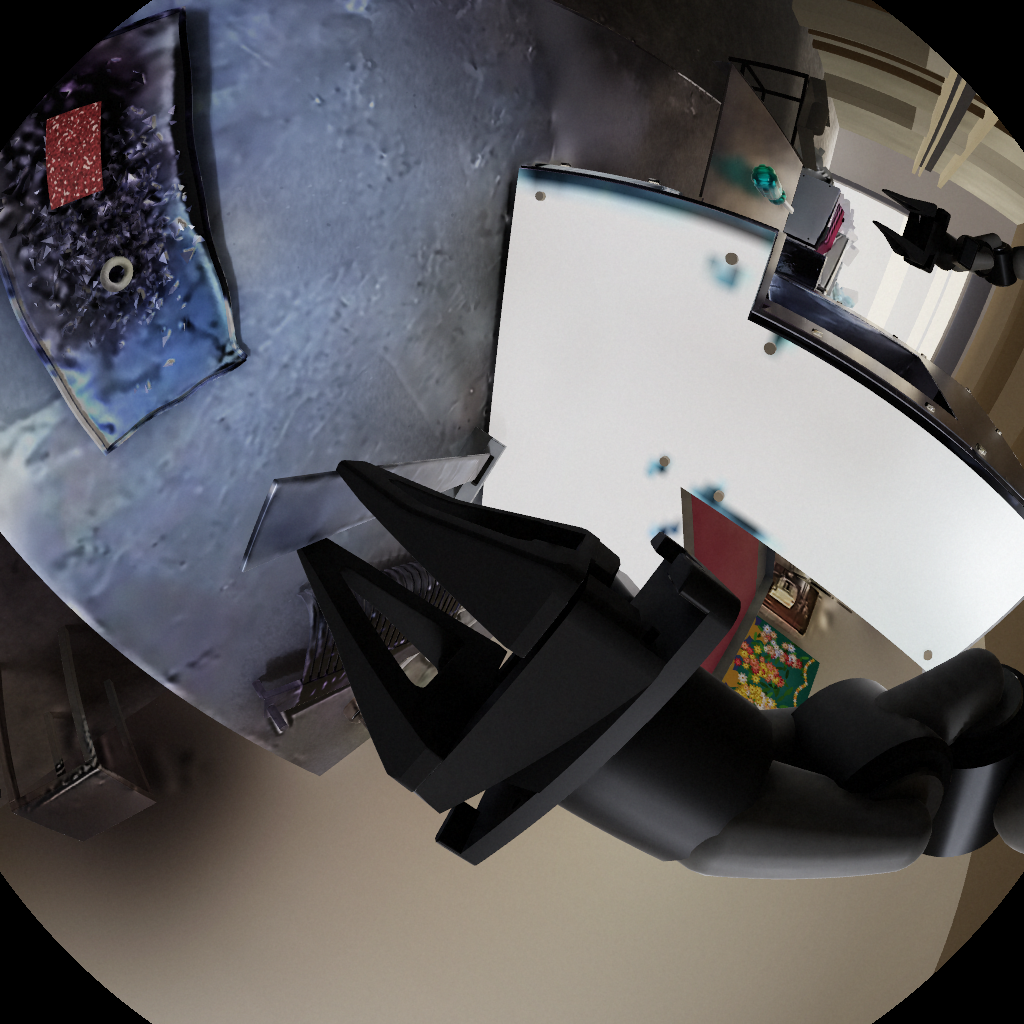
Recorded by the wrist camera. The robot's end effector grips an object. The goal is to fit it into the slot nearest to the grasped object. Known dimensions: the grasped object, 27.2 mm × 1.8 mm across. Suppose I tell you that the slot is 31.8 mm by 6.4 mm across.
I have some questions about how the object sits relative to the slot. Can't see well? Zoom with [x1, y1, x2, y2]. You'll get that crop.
[430, 420, 530, 520]
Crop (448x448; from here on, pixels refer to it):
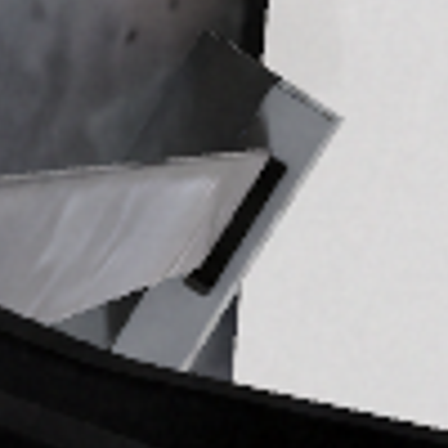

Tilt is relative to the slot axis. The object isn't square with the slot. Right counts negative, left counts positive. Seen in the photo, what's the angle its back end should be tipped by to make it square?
-4°

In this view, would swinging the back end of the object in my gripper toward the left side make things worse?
Yes

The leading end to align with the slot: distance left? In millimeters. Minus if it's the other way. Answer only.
0

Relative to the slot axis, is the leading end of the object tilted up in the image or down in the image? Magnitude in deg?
Down, 1°

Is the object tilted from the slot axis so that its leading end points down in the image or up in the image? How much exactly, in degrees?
Down, 1°

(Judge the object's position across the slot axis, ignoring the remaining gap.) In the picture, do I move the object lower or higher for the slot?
Move it lower in the picture.
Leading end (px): (232, 208)
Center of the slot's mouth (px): (234, 224)
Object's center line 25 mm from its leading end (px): (208, 214)
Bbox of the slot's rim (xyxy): [179, 148, 289, 299]
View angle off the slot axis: 8°
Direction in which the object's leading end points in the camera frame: [0.11, -0.15, 0.98]
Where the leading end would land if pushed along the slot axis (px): (232, 207)
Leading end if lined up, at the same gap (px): (233, 224)
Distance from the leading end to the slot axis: 3 mm
